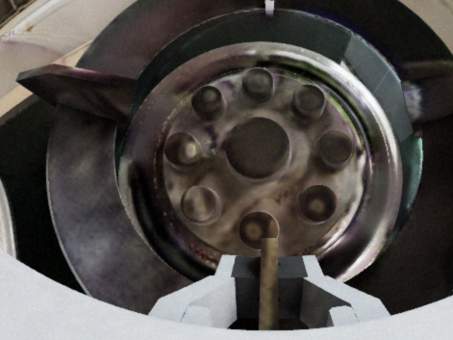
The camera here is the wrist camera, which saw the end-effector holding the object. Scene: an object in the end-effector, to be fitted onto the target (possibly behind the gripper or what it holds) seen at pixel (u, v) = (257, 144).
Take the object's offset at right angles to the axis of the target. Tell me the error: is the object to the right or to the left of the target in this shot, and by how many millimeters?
To the right, 7 millimeters
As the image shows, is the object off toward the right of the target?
Yes
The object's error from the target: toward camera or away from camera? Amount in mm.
Away from camera, 2 mm.
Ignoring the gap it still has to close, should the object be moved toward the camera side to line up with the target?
Yes
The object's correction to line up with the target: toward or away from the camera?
Toward
